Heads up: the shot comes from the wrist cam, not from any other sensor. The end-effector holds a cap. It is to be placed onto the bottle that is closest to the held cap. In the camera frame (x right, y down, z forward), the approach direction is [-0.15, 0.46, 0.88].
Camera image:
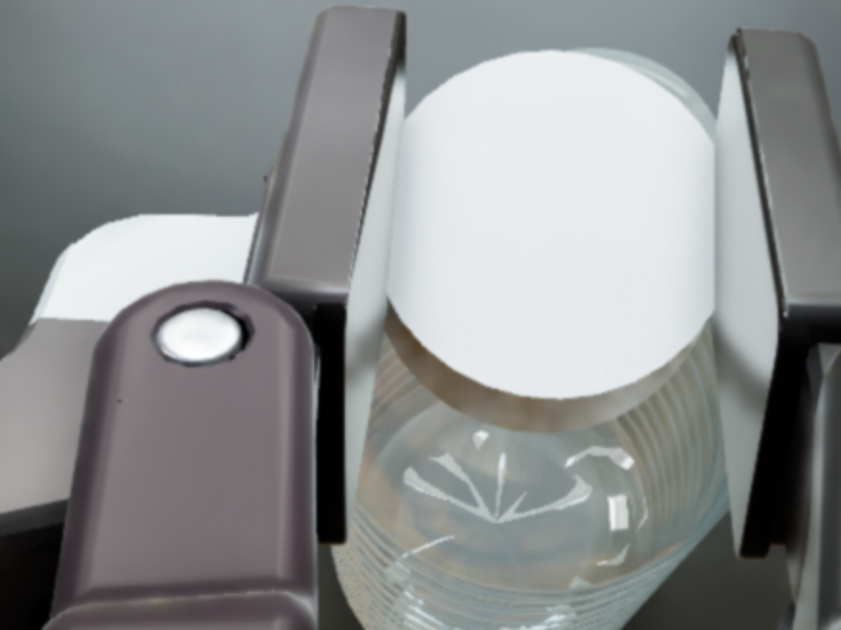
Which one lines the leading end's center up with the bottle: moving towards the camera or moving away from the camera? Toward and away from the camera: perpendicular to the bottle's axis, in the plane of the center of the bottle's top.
away

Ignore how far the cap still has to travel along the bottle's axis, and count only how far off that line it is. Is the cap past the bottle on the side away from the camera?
No

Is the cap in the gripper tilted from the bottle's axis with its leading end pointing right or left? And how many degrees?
0.0°

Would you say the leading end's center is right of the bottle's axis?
no

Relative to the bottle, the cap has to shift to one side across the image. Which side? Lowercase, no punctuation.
right

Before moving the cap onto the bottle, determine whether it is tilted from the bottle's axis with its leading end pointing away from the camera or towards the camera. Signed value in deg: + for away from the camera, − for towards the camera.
0.6

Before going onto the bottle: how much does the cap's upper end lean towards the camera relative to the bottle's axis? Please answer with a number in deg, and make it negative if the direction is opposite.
0.6

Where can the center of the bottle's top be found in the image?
(599, 166)

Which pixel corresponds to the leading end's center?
(544, 262)

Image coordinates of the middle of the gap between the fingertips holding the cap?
(560, 122)

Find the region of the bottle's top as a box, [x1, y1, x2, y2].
[467, 47, 730, 293]

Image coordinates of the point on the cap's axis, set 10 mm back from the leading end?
(553, 224)

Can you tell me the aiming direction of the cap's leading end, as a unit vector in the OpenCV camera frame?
[-0.15, 0.45, 0.88]

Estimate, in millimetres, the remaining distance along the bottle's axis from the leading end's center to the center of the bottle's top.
7.8 mm

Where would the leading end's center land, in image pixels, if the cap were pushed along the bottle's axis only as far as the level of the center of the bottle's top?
(538, 290)

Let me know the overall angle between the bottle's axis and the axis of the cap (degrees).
0.6°
